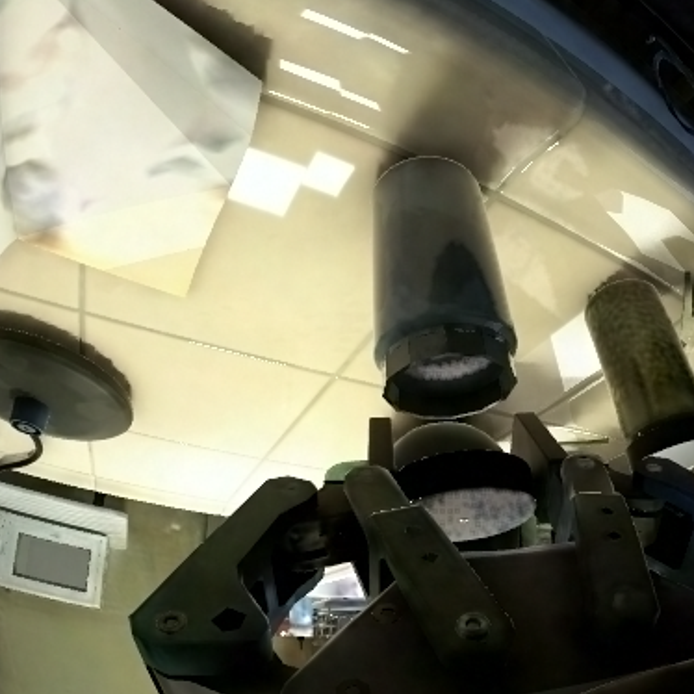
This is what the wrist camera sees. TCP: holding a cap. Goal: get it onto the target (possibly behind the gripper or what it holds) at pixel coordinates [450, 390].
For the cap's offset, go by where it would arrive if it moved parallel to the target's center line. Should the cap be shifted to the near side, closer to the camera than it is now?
Yes
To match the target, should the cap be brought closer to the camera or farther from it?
Closer
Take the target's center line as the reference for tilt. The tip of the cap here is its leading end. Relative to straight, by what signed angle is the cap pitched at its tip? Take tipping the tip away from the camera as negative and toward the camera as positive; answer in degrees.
-6.3°
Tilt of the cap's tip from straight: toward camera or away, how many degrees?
Away, 6.3°
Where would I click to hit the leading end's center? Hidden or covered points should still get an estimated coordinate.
(460, 482)
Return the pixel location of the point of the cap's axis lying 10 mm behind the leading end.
(463, 512)
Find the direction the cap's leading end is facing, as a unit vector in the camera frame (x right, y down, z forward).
[-0.03, -0.77, 0.64]
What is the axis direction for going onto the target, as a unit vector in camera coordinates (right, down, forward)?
[-0.04, -0.83, 0.55]
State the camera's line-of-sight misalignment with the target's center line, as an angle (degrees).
61.6
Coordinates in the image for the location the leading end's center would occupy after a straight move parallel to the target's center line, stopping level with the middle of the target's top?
(454, 425)
